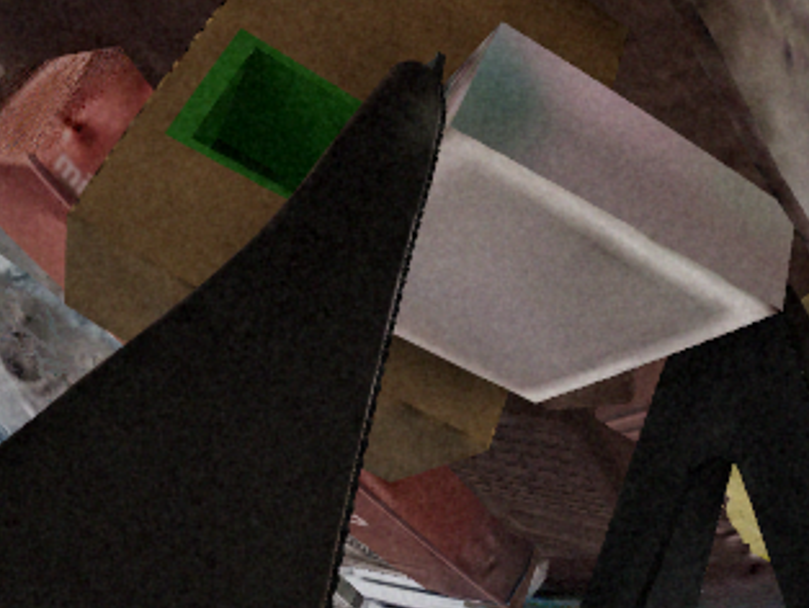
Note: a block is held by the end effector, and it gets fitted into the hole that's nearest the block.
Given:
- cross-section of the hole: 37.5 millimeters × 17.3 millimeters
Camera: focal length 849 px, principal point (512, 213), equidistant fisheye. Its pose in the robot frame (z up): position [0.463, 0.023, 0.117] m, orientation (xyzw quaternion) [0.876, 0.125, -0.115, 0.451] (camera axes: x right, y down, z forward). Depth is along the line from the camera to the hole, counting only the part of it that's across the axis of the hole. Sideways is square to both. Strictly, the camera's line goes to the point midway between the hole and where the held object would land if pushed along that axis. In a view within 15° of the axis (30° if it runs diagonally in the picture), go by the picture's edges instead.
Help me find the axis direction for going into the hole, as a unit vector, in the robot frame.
[-0.39, -0.92, 0.00]
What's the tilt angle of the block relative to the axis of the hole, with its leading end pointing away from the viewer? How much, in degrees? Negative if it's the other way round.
0.8
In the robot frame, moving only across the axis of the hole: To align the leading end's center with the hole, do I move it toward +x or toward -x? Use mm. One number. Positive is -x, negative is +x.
18.0
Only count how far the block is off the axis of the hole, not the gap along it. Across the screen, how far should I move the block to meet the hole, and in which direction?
21.8 mm to the left
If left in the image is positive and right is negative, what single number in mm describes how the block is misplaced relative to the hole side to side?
-21.8 mm
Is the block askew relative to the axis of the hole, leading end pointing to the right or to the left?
left
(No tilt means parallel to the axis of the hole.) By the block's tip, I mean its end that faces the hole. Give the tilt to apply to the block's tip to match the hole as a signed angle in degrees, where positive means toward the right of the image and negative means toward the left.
+1.7°
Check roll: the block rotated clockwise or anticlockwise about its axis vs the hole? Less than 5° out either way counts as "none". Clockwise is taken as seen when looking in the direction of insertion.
none
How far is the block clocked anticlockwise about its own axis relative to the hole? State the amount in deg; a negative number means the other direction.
-0.5
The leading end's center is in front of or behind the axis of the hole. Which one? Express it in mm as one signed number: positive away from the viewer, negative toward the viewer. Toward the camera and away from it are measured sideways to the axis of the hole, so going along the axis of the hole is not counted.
-5.8
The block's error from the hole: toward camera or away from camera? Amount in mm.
Toward camera, 5.8 mm.
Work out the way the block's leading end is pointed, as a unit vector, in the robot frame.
[-0.42, -0.91, -0.02]
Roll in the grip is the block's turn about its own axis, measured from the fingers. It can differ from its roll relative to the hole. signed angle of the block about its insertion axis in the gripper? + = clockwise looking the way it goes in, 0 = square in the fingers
+4.5°
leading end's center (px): (437, 306)
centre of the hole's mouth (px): (344, 162)
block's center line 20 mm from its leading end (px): (514, 256)
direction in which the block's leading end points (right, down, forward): [-0.49, 0.36, 0.79]
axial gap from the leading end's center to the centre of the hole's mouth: 0.0 mm
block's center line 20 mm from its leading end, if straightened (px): (511, 251)
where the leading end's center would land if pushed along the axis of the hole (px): (437, 306)
